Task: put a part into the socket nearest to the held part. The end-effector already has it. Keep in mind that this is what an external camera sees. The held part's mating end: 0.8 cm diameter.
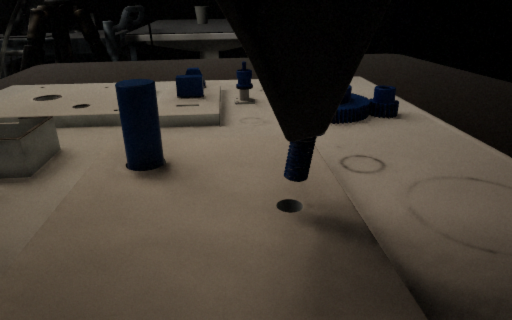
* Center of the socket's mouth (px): (289, 205)
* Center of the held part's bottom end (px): (295, 176)
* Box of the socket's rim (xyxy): [276, 199, 302, 212]
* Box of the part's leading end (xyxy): [283, 170, 307, 182]
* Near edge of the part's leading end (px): (295, 182)
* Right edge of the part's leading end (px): (307, 178)
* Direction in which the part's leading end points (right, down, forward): [-0.13, 0.89, 0.44]

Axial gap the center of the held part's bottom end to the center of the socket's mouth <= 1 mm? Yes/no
No
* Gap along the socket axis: 12.5 mm
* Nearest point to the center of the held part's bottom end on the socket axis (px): (290, 173)
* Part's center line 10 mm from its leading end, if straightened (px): (296, 148)

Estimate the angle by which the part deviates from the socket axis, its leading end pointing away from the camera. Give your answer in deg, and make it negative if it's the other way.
+2

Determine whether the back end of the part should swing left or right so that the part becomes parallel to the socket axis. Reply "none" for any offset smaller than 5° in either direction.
Left
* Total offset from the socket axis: 2.7 mm
